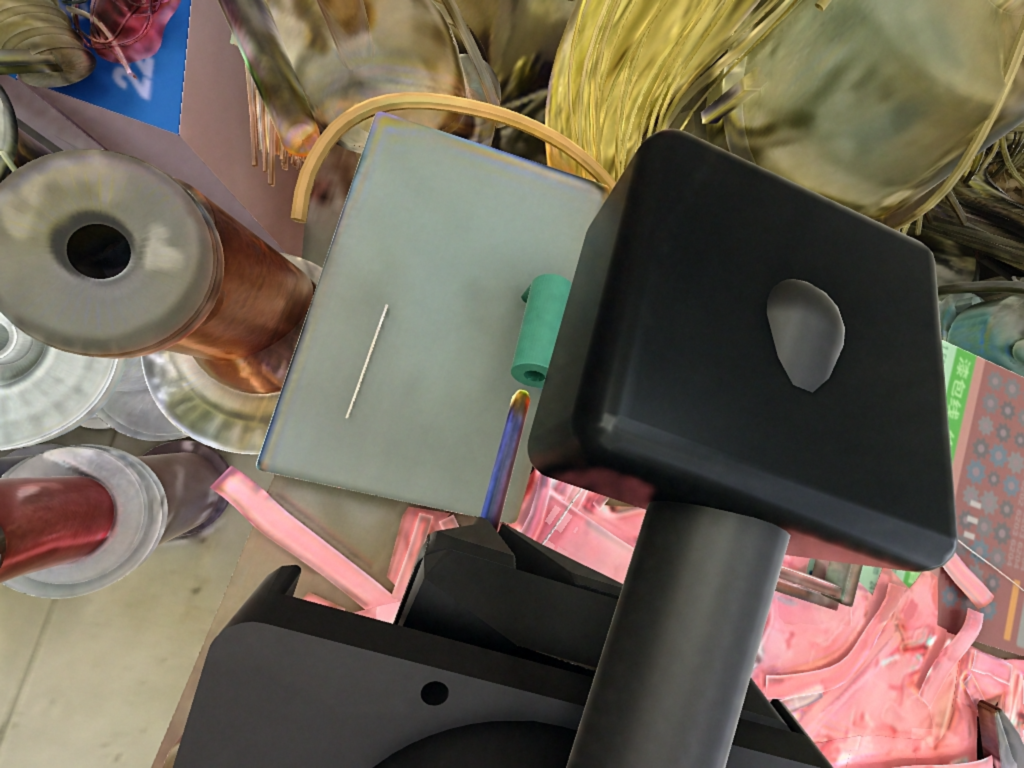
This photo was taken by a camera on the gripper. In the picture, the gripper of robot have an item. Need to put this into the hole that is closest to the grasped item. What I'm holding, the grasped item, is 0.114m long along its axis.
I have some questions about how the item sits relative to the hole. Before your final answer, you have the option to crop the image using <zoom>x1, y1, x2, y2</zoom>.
<zoom>480, 360, 590, 470</zoom>
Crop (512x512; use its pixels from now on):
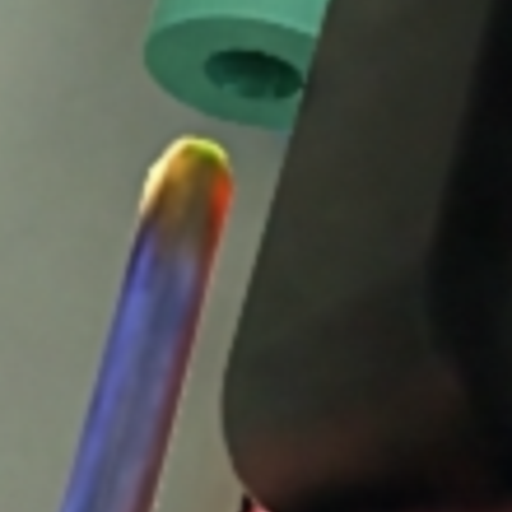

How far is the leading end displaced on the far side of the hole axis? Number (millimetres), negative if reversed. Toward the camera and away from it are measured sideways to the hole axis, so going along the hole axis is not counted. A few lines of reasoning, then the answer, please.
Leading end at (199, 149), hole at (253, 75)
Gap along the axis ≈ 7.5 mm
Pushed straight in, it lands at (213, 85)
Its miss has a component of 17.6 px further from the camera
Scale that way ≈ 4.7 px/mm
Offset = 17.6 / 4.7 = 3.7 mm
So: +3.7

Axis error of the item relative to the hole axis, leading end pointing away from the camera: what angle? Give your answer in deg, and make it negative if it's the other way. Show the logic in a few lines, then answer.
If it were straight, the item would be seen about 64° from end-on
It's seen about 68° from end-on
Its rear end leans 68 - 64 = 4° further from the camera, so its leading end points nearer to the camera
So: -4

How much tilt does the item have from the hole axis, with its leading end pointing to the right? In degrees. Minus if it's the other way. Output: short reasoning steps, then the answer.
Leading end at (199, 149)
30 mm back along its center line: (125, 436)
If it were straight, that would be at (138, 433)
The difference has a component of 12.5 px to the left
At about 10.7 px/mm, that's 12.5 / 10.7 = 1.2 mm
Its rear end leans asin(1.2 / 30) = 2° that way, so its leading end points to the right
So: +2

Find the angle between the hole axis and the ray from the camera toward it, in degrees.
61

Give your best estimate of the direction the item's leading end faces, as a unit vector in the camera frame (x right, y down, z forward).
[0.24, -0.89, 0.38]

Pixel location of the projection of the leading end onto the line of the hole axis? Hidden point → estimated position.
(239, 140)
